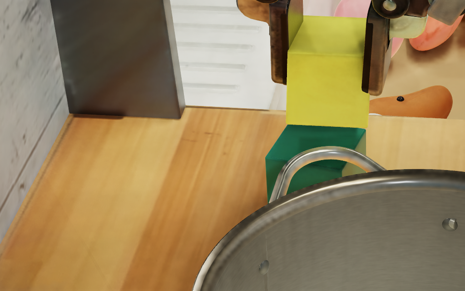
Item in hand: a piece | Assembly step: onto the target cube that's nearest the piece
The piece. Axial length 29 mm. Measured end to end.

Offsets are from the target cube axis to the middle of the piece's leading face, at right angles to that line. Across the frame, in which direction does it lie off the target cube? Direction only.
right
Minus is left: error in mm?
4.7 mm
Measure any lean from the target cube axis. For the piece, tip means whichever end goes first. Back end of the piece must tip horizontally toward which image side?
Left
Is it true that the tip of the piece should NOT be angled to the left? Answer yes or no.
yes
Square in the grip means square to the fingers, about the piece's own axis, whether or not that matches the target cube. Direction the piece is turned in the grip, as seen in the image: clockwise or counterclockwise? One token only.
counterclockwise
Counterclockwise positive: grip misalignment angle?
+10°
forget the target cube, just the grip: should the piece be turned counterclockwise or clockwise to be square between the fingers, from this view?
clockwise
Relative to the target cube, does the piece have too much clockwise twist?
No.
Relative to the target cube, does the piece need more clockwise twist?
Yes.
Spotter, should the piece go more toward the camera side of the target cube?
Yes
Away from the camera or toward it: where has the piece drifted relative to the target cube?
Away from it
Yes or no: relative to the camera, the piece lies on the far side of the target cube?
Yes
